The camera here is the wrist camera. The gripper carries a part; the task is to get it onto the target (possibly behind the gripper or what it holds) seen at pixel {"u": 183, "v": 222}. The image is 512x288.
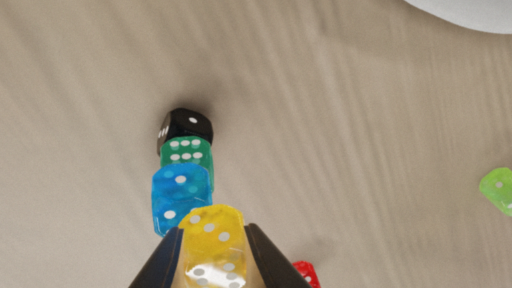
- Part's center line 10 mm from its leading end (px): (216, 262)

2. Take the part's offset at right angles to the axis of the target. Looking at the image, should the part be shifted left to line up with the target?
Yes
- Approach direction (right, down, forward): [-0.15, -0.51, 0.85]
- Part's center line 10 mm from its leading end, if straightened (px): (220, 261)
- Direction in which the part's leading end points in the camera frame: [-0.06, -0.50, 0.86]
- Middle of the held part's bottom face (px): (214, 225)
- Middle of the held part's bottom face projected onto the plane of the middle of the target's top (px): (213, 217)
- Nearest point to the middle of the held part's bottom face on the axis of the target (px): (184, 229)
